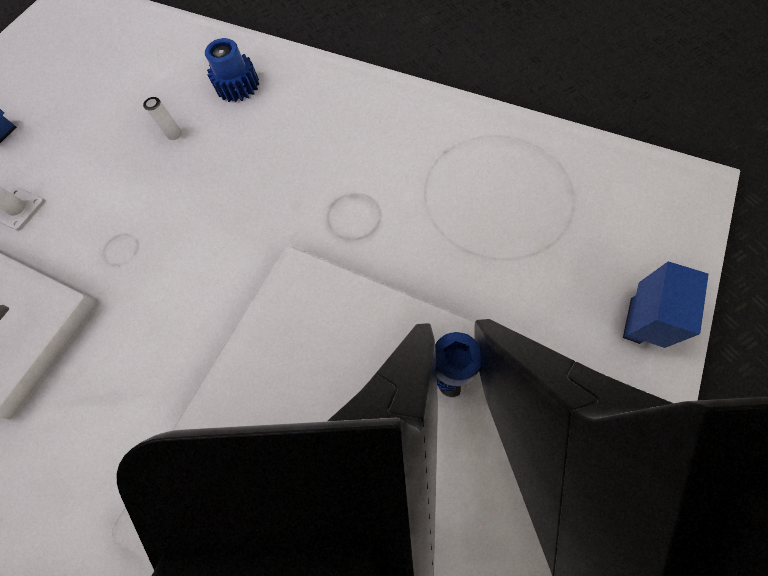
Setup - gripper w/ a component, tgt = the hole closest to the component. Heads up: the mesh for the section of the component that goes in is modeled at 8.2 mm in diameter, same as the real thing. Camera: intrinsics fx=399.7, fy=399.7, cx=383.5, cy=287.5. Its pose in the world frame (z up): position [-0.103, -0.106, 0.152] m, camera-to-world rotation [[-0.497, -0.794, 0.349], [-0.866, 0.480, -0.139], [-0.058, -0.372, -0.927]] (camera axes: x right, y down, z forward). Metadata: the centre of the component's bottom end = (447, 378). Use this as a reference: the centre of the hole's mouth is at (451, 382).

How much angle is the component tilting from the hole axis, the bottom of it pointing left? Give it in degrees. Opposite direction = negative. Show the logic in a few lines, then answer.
Bottom at (447, 378)
20 mm back along its center line: (454, 362)
If it were straight, that would be at (453, 366)
The difference has a component of 0.9 px right
At about 3.68 px/mm, that's 0.9 / 3.68 = 0.2 mm
Its top leans asin(0.2 / 20) = 1° that way, so its bottom points left
Final answer: 1

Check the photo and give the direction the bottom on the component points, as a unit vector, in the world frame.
[-0.04, 0.04, -1.00]

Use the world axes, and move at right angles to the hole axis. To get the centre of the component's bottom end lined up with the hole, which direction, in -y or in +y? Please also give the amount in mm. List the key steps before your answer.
Move right ≈ 1.5 mm, along [-0.50, -0.87, 0.00]
Move down in the image ≈ 1.0 mm, along [-0.87, 0.50, 0.00]
y: 1.5 × -0.87 + 1.0 × 0.5 = -0.8 mm
Final answer: 0.8 mm -y

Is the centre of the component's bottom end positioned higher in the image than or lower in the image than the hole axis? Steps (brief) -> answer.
Bottom at (447, 378), hole at (451, 382)
Gap along the axis ≈ 1.5 mm
Pushed straight in, it lands at (446, 379)
Its miss has a component of 3.2 px up in the image
Scale that way ≈ 3.15 px/mm
Offset = 3.2 / 3.15 = 1.0 mm
Final answer: higher

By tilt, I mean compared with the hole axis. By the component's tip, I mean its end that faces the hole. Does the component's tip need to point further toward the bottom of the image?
No

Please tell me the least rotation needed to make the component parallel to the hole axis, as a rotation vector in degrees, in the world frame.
[-2, -2, 0]

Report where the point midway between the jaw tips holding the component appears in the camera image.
(450, 339)

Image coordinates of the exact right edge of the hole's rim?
(466, 382)

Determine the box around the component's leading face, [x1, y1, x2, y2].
[434, 365, 460, 391]

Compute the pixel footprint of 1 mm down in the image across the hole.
3.2

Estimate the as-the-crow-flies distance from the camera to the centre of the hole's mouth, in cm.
13.4 cm
